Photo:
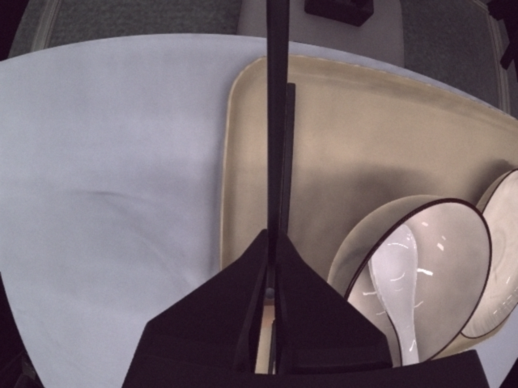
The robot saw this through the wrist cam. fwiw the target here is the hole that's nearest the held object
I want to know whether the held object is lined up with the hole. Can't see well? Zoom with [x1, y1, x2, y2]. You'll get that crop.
[220, 230, 320, 330]
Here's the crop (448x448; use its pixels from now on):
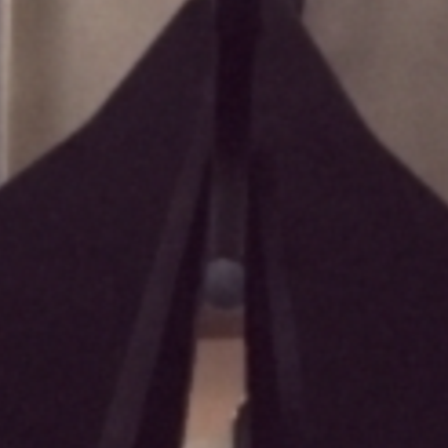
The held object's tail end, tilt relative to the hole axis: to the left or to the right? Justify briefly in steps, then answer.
Leading end at (228, 247)
30 mm back along its center line: (234, 100)
If it were straight, that would be at (272, 101)
The difference has a component of 35.9 px to the left
At about 10.41 px/mm, that's 35.9 / 10.41 = 3.4 mm
Its tail end leans asin(3.4 / 30) = 7° that way, so its leading end points to the right
=> Left
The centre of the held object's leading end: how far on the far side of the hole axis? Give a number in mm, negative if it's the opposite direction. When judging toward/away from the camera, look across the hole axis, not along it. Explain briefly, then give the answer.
Leading end at (228, 247), hole at (224, 284)
Gap along the axis ≈ 3.9 mm
Pushed straight in, it lands at (223, 262)
Its miss has a component of 20.5 px further from the camera
Scale that way ≈ 7.33 px/mm
Offset = 20.5 / 7.33 = 2.8 mm
=> 2.8
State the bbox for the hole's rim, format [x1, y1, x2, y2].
[196, 259, 252, 309]
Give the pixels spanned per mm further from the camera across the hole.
7.4
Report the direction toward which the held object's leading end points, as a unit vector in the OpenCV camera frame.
[0.02, 0.75, 0.66]
